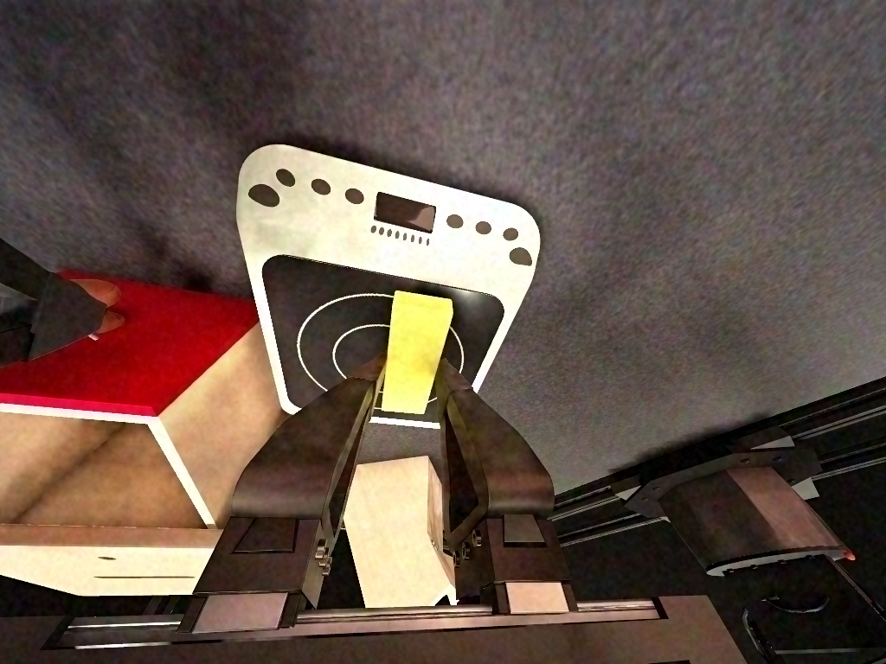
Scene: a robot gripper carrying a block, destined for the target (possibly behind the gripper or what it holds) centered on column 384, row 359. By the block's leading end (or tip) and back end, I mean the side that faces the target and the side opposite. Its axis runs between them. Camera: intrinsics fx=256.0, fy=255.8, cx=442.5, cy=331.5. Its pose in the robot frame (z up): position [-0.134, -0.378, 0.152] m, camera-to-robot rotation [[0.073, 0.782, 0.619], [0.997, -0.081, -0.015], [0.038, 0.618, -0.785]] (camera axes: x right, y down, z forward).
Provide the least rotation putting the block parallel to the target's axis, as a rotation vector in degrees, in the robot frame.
[0, -2, 0]

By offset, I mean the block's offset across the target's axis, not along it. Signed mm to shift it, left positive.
16.1 mm

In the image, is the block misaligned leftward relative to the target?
No

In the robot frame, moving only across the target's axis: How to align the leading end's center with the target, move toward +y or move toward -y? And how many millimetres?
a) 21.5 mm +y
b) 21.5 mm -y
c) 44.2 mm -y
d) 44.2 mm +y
b

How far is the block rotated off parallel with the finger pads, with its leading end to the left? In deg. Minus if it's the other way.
0.2

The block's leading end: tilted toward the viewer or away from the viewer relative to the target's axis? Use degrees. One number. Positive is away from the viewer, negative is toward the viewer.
-1.6

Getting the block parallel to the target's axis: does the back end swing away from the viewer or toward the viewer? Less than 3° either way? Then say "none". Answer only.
none

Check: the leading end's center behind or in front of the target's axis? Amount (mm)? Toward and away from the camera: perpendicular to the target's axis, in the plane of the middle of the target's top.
in front, 21.6 mm

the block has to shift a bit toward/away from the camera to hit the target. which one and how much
away, 21.6 mm

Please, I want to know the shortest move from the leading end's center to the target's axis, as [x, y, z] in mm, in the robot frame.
[16.2, -21.5, 0.0]

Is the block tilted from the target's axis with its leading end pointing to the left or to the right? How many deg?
left, 0.3°

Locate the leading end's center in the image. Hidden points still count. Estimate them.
[412, 354]

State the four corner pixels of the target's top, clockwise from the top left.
[236, 214], [532, 277], [457, 431], [284, 414]

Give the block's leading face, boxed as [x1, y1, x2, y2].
[383, 289, 452, 399]

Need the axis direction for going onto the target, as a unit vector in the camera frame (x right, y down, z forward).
[-0.04, -0.62, 0.79]

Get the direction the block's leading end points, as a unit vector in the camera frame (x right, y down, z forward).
[-0.04, -0.64, 0.77]

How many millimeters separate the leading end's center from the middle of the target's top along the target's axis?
14.9 mm

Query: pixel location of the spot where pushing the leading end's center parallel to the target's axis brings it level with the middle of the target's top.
[414, 337]

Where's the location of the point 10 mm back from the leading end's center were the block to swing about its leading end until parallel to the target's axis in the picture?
[411, 367]
